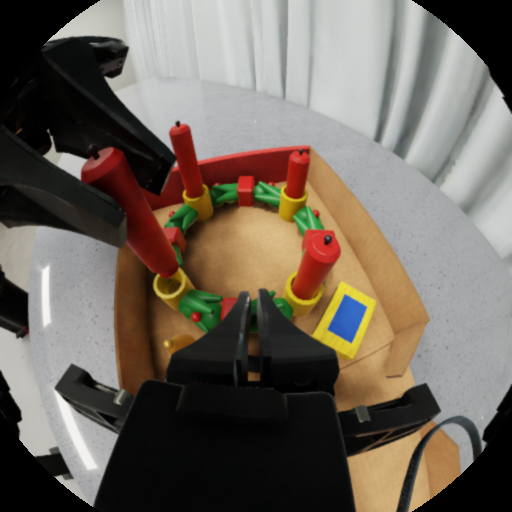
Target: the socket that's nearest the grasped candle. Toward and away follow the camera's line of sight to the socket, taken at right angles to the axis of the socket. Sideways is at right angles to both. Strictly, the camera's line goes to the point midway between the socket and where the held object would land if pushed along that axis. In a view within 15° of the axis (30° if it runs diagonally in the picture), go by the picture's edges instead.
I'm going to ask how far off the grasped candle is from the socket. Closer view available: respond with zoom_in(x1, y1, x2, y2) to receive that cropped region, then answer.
zoom_in(110, 210, 240, 340)
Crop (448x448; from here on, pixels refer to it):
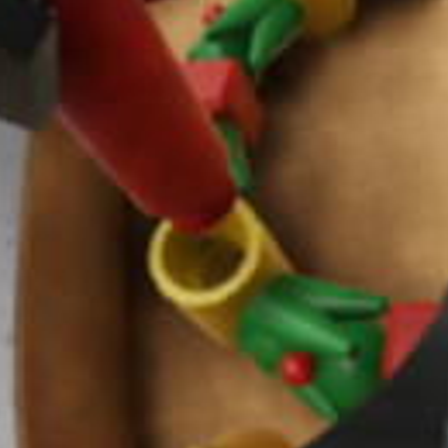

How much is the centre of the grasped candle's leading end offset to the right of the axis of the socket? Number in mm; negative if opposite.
+4.8

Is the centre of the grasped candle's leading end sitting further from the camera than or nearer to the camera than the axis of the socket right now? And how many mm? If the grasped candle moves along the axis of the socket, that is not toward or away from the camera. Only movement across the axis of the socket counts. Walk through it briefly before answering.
Bottom at (204, 202), socket at (204, 247)
Gap along the axis ≈ 24.7 mm
Pushed straight in, it lands at (252, 266)
Its miss has a component of 46.6 px nearer to the camera
Scale that way ≈ 4.49 px/mm
Offset = 46.6 / 4.49 = 10.4 mm
=> 10.4 mm nearer
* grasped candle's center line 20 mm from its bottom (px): (151, 133)
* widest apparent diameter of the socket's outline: 95 px
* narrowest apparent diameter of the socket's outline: 80 px
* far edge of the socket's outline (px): (180, 216)
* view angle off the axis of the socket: 34°
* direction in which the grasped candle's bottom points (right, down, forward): [0.01, 0.51, 0.86]
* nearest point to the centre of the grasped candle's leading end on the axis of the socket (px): (150, 181)
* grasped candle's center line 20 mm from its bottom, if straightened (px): (152, 130)
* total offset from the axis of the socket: 11.4 mm
